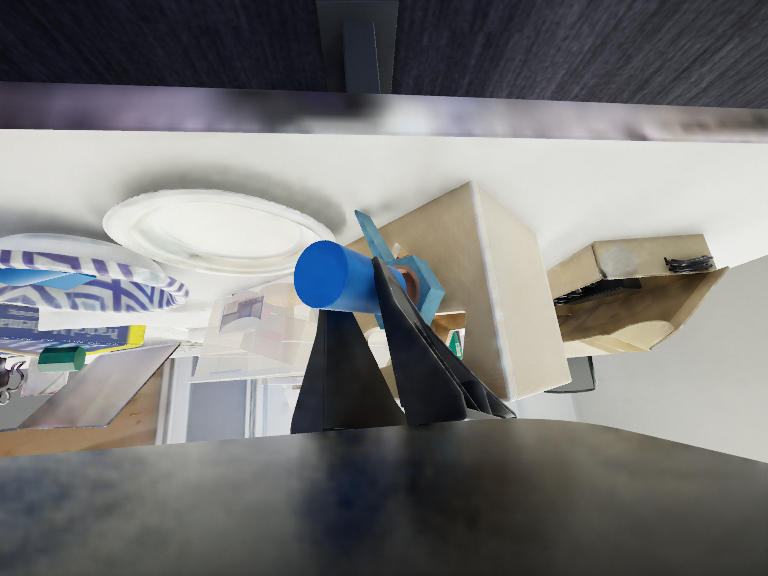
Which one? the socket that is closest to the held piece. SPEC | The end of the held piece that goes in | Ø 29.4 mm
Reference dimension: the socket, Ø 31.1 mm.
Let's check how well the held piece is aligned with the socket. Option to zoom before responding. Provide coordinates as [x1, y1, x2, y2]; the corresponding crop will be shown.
[220, 200, 430, 410]
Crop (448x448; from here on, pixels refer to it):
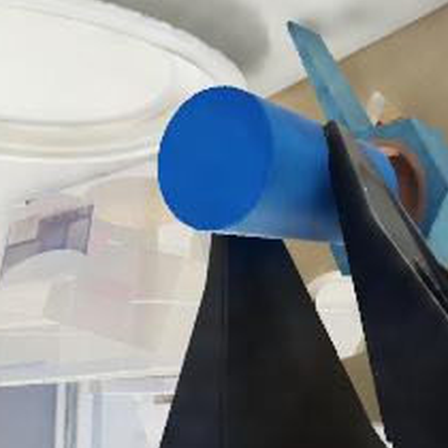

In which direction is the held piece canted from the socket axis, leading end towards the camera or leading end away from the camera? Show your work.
If it were straight, the held piece would be seen about 41° from end-on
It's seen about 28° from end-on
Its rear end leans 41 - 28 = 13° towards the camera, so its leading end points away from the camera
So: Away

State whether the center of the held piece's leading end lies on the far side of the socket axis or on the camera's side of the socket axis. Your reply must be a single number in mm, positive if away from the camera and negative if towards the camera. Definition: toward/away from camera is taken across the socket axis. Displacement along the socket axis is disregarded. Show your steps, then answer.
Leading end at (349, 192), socket at (375, 198)
Gap along the axis ≈ 11.6 mm
Pushed straight in, it lands at (375, 198)
Its miss has a component of 0.1 px towards the camera
Scale that way ≈ 2.64 px/mm
Offset = 0.1 / 2.64 = 0.0 mm
So: 0.0
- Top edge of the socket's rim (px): (387, 147)
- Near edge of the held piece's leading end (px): (396, 203)
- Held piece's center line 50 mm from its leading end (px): (242, 164)
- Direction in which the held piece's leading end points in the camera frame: [0.45, 0.12, 0.88]
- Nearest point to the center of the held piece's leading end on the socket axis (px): (349, 192)
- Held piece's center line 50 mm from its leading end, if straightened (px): (205, 158)
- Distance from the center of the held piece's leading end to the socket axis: 0.0 mm
